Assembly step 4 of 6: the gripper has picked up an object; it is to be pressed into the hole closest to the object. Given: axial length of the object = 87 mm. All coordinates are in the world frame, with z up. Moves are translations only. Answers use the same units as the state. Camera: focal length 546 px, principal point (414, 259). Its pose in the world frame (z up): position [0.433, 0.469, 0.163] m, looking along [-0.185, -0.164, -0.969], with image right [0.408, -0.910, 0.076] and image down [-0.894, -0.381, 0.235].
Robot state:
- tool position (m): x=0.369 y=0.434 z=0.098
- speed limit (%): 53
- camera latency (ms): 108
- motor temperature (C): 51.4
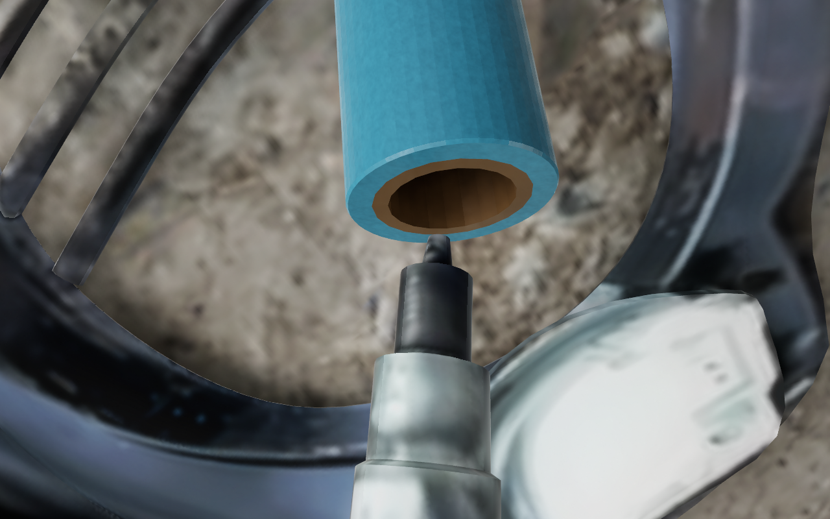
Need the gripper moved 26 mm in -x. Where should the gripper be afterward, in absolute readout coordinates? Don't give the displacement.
x=0.343 y=0.434 z=0.098

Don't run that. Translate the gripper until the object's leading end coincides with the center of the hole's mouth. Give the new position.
x=0.376 y=0.435 z=0.097

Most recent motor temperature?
51.4 C
